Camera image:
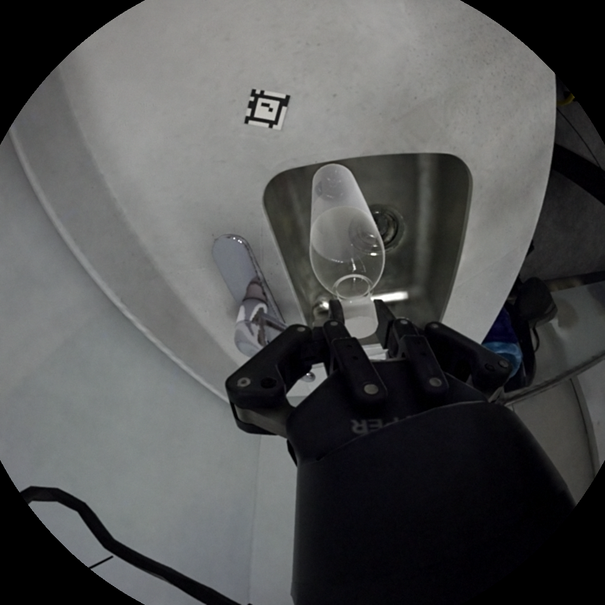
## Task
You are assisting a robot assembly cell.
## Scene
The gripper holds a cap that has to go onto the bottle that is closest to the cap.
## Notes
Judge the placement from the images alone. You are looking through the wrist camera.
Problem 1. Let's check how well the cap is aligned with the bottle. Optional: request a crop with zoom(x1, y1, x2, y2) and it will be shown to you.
zoom(300, 240, 400, 340)
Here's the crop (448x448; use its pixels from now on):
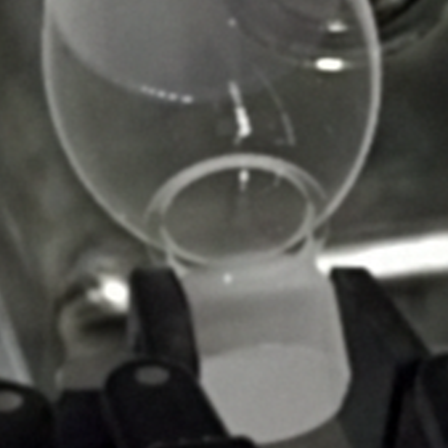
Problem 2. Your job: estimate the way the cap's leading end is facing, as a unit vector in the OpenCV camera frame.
[0.02, -0.79, 0.62]
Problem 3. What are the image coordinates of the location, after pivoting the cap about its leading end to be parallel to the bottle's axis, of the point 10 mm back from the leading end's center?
(254,356)
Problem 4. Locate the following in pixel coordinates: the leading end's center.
(247,308)
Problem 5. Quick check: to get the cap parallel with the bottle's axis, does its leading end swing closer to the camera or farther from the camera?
farther
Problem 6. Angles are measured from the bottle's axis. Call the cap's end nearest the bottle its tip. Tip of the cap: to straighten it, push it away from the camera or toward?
Away
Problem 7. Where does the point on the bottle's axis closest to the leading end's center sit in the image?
(248,308)
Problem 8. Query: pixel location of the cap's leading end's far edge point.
(254,357)
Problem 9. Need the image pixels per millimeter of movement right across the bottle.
5.6
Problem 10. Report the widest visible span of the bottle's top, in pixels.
186
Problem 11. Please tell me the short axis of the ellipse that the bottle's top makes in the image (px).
131
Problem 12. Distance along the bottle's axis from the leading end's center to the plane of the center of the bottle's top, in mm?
18 mm
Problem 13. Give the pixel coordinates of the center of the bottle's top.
(238,233)
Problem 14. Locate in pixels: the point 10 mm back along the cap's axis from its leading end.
(254,359)
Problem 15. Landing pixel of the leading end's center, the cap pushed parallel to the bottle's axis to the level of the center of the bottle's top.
(237,233)
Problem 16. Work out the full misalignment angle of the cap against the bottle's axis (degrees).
4.6
